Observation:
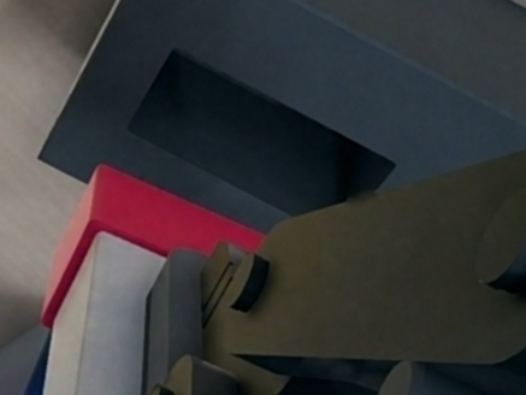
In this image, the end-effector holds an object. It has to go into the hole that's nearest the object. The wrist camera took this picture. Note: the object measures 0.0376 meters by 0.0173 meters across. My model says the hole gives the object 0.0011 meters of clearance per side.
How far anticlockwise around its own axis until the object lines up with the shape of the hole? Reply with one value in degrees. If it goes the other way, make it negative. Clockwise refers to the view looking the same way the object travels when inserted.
-2

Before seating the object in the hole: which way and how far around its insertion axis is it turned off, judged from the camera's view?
counterclockwise 2°

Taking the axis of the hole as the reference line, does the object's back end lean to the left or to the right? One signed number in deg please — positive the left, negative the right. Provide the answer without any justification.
-8

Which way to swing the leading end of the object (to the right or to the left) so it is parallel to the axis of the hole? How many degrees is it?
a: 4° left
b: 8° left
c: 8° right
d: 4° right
c

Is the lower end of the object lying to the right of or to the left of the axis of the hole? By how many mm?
4.6 mm left

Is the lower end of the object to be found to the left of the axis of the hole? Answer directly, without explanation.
Yes

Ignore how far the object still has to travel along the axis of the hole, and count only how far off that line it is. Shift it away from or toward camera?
Toward

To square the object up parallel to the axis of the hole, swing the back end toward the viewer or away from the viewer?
Away

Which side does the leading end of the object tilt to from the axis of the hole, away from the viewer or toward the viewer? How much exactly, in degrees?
21° away

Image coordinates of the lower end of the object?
(190, 261)

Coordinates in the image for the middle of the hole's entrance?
(258, 146)

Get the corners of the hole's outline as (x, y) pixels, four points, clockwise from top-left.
(174, 45), (398, 164), (336, 239), (125, 129)

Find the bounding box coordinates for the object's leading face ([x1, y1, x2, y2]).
[51, 161, 331, 356]

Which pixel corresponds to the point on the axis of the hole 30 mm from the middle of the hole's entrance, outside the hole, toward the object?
(220, 272)

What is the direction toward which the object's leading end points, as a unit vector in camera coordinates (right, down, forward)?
[0.04, -0.41, 0.91]

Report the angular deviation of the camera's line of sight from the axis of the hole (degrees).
39

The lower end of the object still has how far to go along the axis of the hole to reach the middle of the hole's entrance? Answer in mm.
26.4 mm

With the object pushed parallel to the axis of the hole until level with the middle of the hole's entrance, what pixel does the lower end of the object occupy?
(226, 152)
